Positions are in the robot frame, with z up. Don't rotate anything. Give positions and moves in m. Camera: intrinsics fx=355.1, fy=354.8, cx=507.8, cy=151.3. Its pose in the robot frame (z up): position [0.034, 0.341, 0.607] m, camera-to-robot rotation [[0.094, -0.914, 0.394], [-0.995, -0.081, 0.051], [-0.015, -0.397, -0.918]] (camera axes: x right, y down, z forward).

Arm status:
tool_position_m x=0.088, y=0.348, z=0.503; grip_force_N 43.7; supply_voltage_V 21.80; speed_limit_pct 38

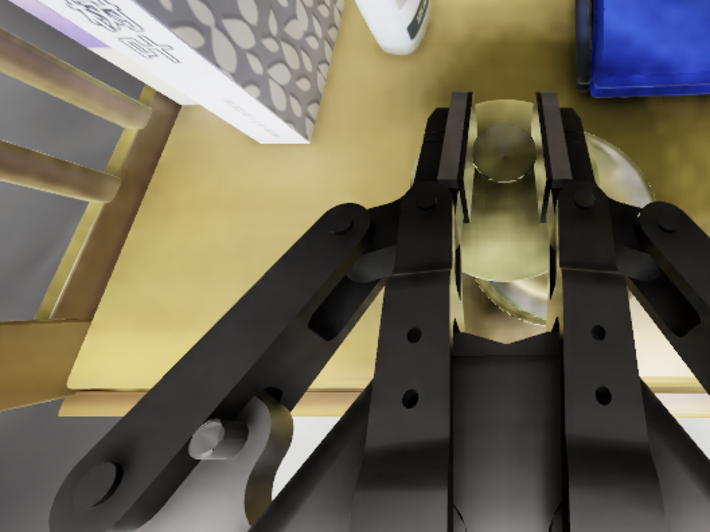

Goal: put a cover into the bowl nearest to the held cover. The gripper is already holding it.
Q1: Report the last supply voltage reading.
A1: 21.80 V
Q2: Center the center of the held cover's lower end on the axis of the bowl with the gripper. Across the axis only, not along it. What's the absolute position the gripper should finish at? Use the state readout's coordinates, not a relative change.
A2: x=0.084, y=0.323, z=0.503
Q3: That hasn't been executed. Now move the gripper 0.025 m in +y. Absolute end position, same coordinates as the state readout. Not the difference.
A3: x=0.088, y=0.373, z=0.503
